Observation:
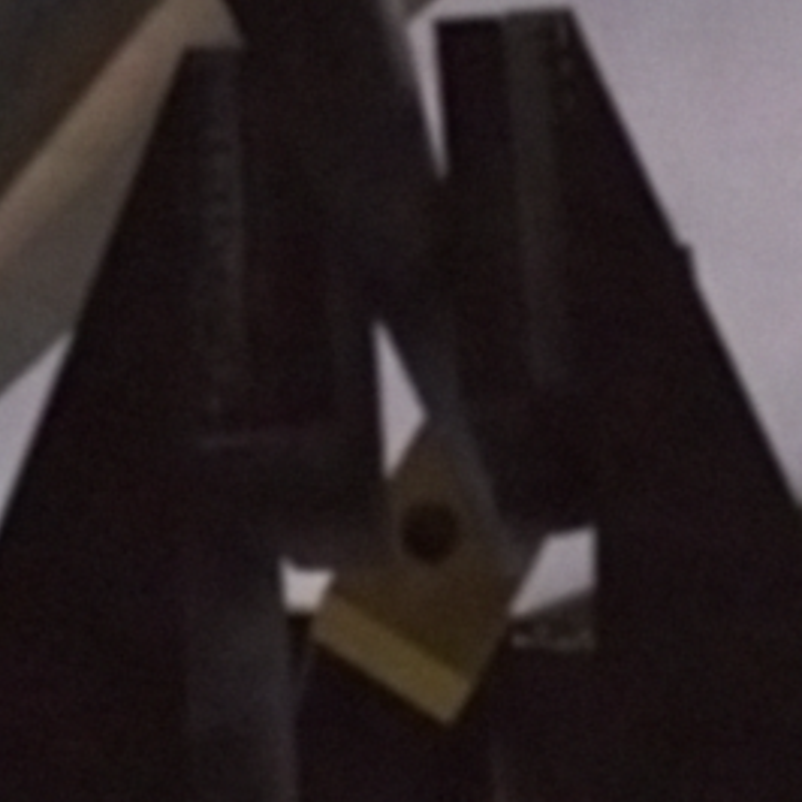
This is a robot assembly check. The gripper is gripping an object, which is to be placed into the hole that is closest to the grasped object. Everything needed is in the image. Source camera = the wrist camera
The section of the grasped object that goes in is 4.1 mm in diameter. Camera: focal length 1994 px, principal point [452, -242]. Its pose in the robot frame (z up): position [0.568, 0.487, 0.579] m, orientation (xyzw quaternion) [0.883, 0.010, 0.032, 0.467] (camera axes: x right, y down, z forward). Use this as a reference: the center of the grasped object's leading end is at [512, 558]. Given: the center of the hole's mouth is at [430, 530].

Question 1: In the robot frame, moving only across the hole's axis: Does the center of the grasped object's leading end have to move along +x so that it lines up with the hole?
No

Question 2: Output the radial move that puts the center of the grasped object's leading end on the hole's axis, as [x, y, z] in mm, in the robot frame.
[-8.5, 0.5, -3.4]

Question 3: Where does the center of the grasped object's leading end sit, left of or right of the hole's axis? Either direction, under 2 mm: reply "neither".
Right

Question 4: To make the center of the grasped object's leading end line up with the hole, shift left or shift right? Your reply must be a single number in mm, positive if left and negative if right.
8.6

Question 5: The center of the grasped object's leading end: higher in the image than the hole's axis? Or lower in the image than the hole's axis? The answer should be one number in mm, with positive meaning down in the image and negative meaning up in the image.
3.0

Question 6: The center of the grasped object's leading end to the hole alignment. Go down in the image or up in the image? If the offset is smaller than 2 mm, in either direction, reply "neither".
Up

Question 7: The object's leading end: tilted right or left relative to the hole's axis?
Right

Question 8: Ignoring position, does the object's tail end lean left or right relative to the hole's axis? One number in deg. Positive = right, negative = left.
-10

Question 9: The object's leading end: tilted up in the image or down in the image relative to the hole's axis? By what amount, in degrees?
6 degrees up

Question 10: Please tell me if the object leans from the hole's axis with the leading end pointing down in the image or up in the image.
Up
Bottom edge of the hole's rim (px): [430, 563]
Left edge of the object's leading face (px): [493, 558]
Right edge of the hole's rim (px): [460, 531]
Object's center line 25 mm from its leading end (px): [500, 523]
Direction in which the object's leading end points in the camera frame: [0.07, 0.48, 0.87]

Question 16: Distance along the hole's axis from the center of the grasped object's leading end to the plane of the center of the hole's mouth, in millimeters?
Hard to tell from nearly end-on: probably 0 to 22 mm. A look from the side would help.
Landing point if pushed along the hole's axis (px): [509, 561]
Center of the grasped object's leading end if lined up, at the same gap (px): [431, 527]
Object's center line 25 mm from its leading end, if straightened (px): [546, 497]
